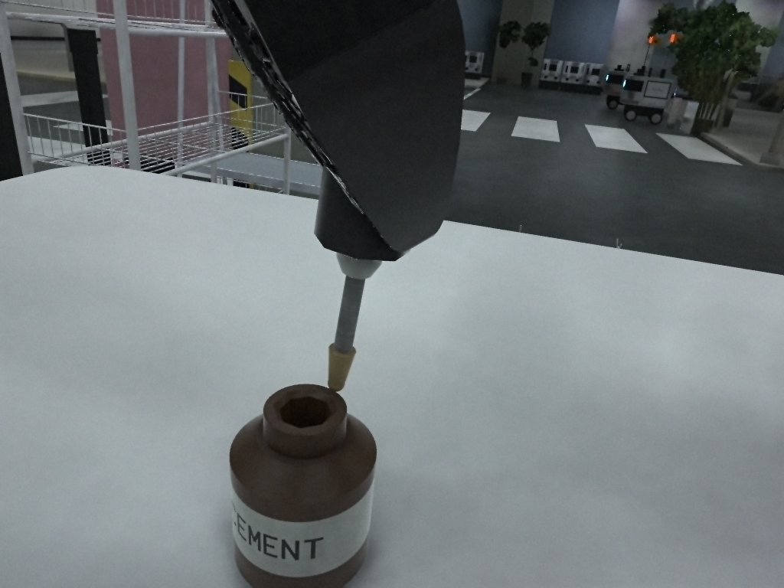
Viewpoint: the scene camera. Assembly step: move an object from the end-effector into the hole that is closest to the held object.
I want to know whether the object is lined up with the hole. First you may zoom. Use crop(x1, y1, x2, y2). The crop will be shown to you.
crop(220, 310, 390, 480)
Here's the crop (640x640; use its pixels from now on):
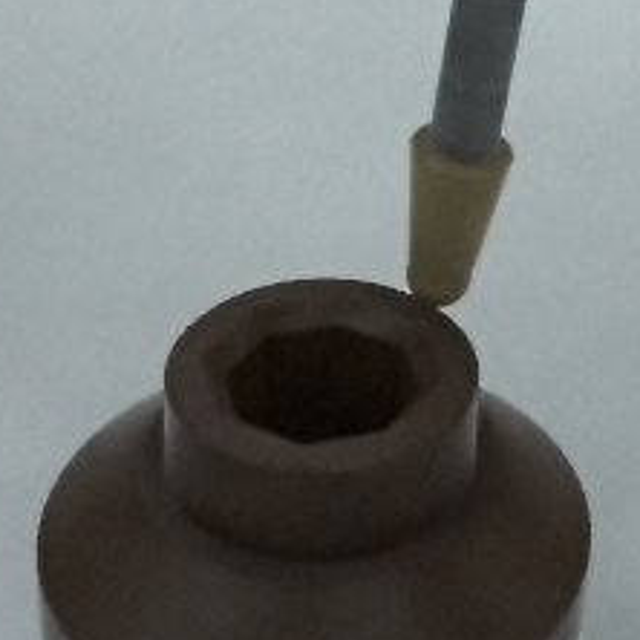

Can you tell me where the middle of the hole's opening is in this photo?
[324, 366]

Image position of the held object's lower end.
[434, 301]

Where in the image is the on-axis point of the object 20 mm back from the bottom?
[477, 63]

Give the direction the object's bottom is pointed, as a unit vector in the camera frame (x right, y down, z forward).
[-0.19, 0.89, 0.40]

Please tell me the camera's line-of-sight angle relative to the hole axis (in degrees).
53 degrees

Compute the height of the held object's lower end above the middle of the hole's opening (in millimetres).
1 mm

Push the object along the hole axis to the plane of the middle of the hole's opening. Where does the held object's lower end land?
[433, 317]

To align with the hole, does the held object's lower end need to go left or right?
left

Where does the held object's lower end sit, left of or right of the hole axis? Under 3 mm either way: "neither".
right

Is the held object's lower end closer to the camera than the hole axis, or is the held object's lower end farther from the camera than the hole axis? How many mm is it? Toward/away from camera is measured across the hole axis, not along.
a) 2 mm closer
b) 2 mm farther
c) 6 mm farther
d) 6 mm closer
c

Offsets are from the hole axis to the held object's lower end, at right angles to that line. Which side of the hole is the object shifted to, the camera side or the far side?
The far side, 6 mm.

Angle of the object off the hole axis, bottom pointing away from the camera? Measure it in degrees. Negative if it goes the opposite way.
-1

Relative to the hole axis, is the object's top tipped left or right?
right
